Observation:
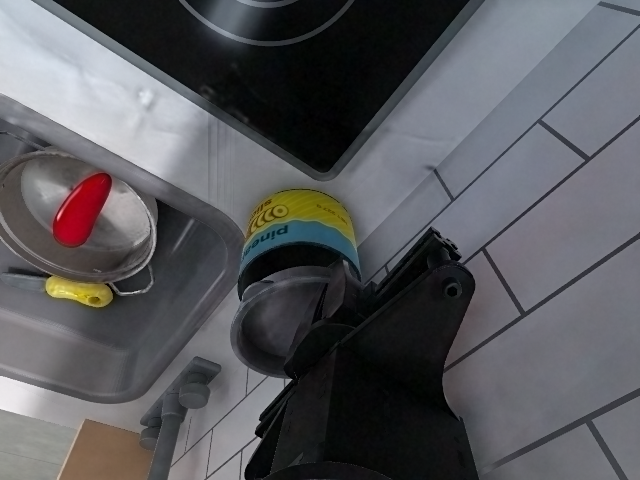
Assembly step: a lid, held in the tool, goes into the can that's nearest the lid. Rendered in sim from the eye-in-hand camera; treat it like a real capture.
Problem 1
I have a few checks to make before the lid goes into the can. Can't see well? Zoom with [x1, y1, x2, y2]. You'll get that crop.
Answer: [180, 210, 410, 440]
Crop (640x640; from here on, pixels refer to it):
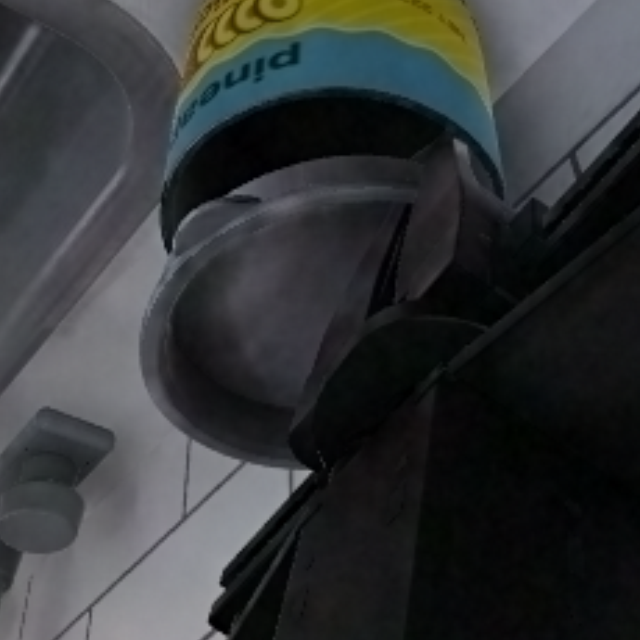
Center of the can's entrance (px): (335, 225)
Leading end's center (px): (335, 290)
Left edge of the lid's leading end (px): (157, 312)
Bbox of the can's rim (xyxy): [171, 97, 497, 333]
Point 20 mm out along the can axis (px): (335, 308)
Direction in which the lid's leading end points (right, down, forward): [-0.19, -0.57, 0.80]
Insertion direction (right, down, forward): [-0.04, -0.61, 0.79]
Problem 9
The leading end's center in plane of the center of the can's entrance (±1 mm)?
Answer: No
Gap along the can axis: 18.8 mm
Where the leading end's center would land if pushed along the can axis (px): (335, 213)
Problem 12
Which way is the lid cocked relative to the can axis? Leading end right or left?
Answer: Left
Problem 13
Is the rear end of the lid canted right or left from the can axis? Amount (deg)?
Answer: 9° right
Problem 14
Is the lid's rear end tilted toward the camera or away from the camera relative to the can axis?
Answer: Toward
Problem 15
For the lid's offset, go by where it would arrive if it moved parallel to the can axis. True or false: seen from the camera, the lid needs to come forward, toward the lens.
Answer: False
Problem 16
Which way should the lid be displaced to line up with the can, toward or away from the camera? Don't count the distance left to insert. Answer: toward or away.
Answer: away
